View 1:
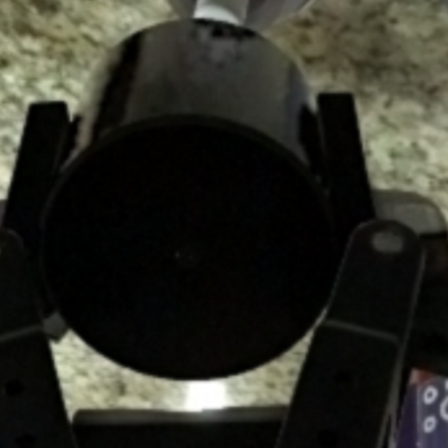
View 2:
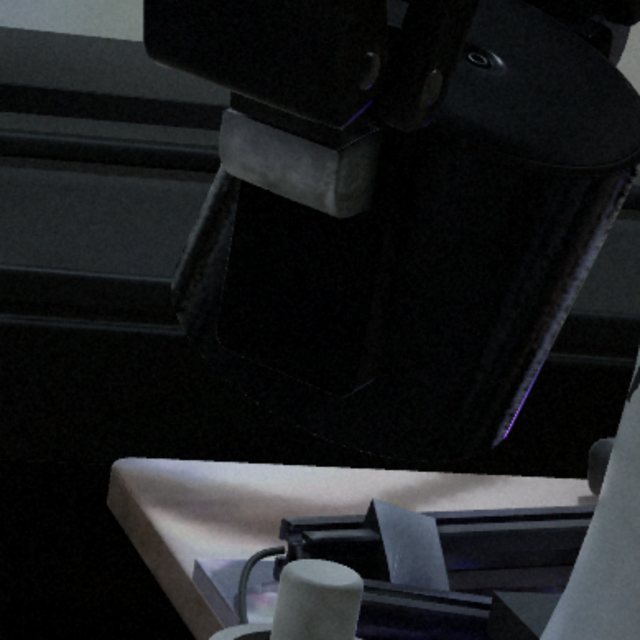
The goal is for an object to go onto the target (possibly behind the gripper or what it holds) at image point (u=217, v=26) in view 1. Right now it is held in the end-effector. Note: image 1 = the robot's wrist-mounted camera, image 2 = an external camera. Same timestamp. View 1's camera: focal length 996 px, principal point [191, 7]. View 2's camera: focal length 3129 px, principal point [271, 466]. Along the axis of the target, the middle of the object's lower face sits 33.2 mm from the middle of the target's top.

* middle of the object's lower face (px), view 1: [197, 133]
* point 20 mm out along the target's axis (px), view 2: [345, 438]
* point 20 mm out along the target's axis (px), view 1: [205, 83]
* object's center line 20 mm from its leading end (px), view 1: [193, 178]
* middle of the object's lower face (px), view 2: [344, 344]
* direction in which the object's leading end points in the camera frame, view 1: [0.04, -0.32, 0.95]

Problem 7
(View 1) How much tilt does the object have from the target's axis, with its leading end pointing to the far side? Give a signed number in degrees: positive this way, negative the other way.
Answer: 20.2

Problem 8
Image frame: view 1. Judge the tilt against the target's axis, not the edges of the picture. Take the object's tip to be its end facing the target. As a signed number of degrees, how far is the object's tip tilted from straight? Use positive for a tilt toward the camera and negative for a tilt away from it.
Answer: -20.2°
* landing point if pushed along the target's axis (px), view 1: [217, 35]

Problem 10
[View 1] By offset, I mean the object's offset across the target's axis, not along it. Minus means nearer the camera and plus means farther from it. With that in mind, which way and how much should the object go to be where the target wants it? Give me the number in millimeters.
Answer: -2.5 mm

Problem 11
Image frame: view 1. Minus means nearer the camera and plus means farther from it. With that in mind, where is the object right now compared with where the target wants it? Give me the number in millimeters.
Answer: +2.5 mm
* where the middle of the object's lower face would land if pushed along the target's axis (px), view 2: [308, 565]
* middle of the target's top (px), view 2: [323, 571]
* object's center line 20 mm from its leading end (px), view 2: [399, 228]
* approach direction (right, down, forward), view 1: [0.15, -0.61, 0.78]

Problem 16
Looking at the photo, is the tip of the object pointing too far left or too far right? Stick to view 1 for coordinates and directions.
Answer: It's pointing too far left.

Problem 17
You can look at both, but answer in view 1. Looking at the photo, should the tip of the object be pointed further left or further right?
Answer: It should be pointed further right.
